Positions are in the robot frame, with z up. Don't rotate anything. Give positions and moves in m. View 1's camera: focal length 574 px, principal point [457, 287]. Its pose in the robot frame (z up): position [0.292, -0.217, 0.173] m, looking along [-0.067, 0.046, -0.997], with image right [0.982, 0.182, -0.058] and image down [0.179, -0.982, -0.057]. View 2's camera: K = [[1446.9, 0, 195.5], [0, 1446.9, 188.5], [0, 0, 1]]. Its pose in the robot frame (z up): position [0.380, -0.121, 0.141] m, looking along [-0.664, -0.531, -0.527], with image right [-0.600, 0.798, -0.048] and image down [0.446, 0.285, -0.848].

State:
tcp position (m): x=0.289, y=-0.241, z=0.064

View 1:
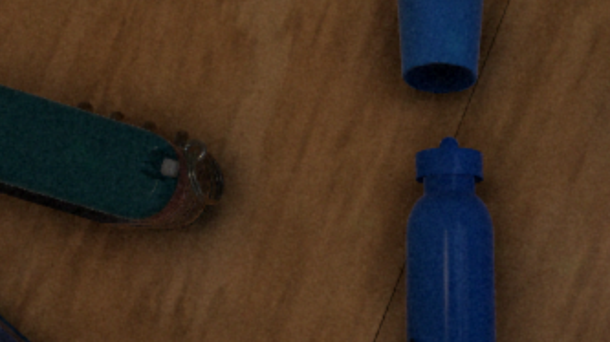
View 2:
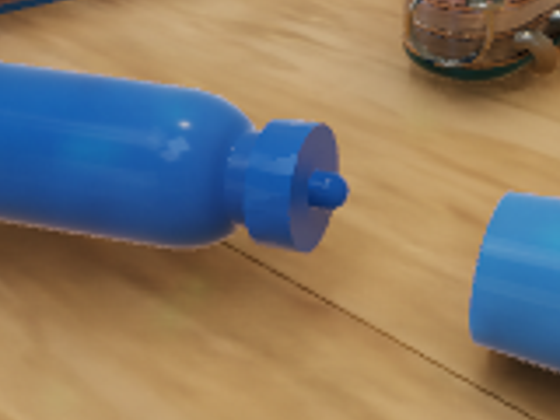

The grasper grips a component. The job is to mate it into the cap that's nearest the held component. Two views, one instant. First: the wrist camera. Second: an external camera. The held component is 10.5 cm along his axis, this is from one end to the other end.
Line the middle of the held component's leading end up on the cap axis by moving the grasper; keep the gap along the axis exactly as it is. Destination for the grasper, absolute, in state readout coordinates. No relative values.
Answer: x=0.287, y=-0.241, z=0.057

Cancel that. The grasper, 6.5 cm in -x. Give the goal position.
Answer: x=0.224, y=-0.241, z=0.064
